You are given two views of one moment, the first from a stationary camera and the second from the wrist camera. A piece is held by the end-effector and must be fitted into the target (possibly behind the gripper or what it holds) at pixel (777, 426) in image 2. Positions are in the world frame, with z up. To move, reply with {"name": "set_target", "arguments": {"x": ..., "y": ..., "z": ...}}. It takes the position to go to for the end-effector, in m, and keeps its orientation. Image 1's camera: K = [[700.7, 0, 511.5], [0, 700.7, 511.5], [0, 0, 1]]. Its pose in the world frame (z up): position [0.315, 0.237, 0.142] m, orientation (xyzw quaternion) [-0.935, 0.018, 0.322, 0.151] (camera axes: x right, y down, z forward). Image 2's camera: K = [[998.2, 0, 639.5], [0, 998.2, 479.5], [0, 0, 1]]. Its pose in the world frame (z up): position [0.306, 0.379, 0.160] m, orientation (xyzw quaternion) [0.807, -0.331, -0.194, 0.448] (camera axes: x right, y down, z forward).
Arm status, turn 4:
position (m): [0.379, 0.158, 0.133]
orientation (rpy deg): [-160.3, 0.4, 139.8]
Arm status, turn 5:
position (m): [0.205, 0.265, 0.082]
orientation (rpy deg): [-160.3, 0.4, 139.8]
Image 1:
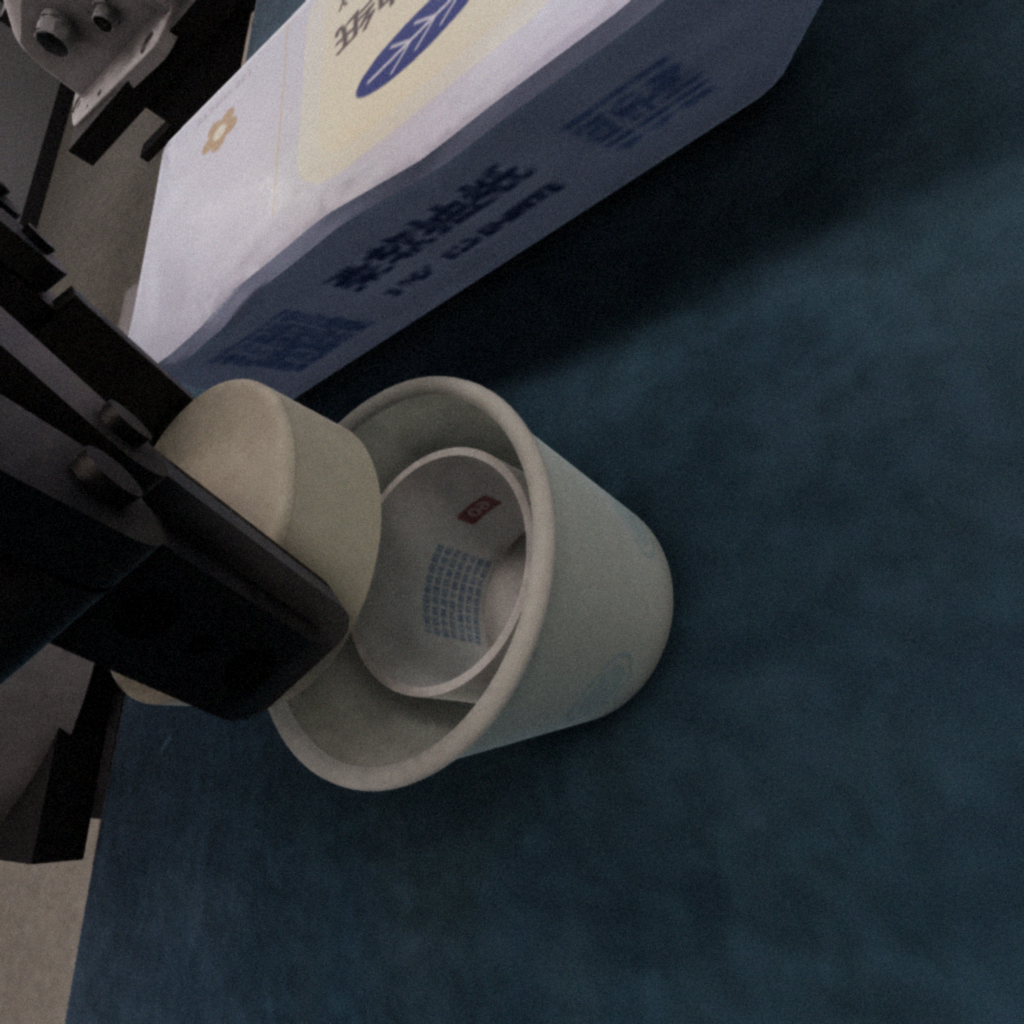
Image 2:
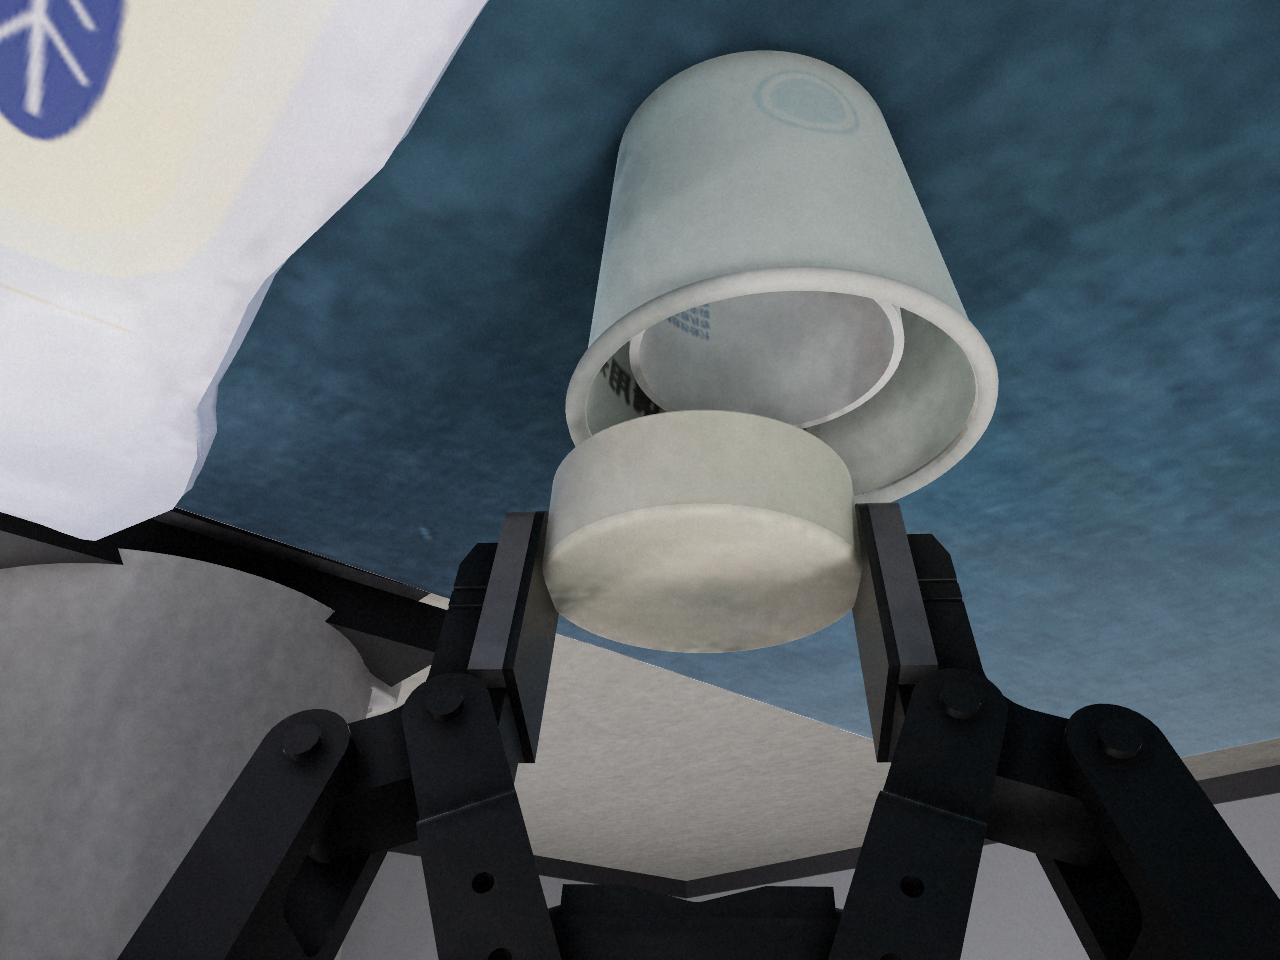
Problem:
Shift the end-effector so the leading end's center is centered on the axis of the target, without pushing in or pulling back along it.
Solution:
{"name": "set_target", "arguments": {"x": 0.222, "y": 0.264, "z": 0.082}}
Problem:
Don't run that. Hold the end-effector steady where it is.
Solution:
{"name": "set_target", "arguments": {"x": 0.205, "y": 0.265, "z": 0.082}}
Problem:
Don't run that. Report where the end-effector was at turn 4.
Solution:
[0.379, 0.158, 0.133]
